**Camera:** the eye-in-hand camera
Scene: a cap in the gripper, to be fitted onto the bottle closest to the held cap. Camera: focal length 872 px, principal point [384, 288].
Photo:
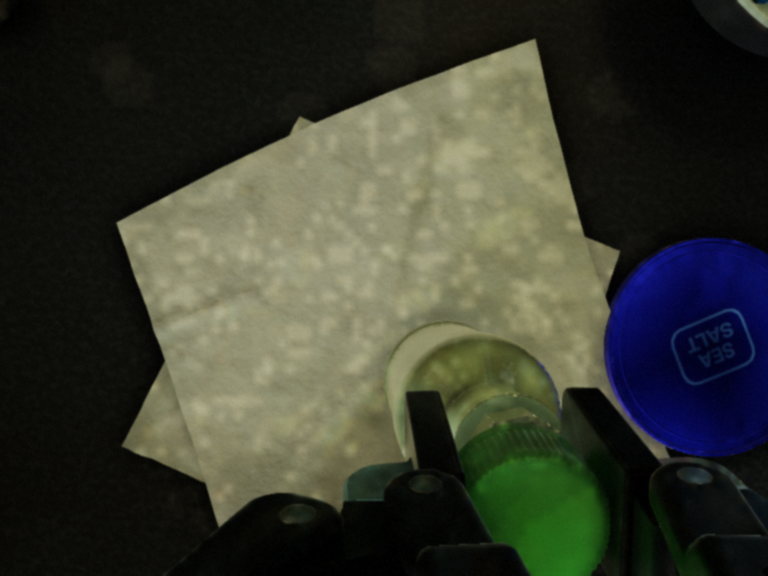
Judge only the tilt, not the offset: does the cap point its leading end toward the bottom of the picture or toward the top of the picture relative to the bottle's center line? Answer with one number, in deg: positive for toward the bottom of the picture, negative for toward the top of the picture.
-8.8

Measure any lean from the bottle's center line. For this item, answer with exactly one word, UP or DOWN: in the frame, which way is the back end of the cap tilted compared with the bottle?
DOWN

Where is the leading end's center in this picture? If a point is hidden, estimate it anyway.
[516, 492]

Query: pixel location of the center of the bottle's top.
[523, 466]

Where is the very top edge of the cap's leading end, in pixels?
[518, 422]

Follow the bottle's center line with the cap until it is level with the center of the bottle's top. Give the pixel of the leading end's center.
[493, 465]

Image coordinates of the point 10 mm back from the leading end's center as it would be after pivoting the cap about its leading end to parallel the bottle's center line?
[527, 506]

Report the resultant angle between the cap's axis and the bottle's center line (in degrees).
8.8
